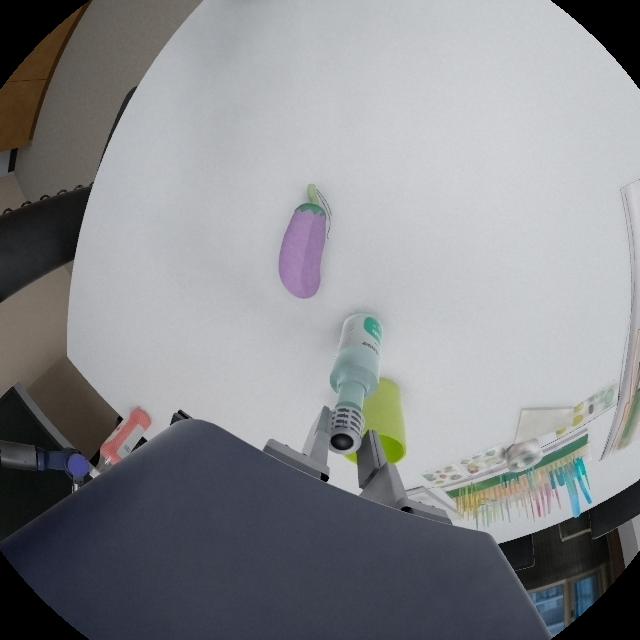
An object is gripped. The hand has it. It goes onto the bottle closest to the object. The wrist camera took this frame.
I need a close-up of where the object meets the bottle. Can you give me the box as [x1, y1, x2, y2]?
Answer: [290, 370, 390, 470]
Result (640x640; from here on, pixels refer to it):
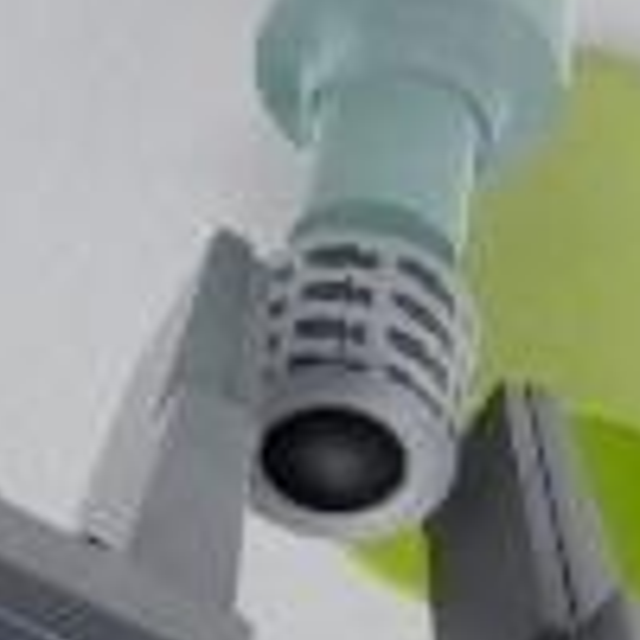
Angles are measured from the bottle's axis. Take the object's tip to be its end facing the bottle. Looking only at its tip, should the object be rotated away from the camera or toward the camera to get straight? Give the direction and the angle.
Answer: Toward the camera, 14°
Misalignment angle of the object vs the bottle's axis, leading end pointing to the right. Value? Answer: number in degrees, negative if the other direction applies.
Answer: -1
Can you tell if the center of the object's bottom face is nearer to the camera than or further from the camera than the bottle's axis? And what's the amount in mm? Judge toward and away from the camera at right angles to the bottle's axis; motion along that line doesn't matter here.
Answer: 3.4 mm further
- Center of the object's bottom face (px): (356, 328)
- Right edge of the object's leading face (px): (475, 347)
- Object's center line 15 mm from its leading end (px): (342, 411)
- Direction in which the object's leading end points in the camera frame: [0.18, -0.28, 0.94]
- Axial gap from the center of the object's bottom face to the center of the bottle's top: 7.9 mm
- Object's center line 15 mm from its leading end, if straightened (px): (334, 432)
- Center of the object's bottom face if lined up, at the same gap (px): (362, 310)
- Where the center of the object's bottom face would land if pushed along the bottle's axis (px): (367, 276)
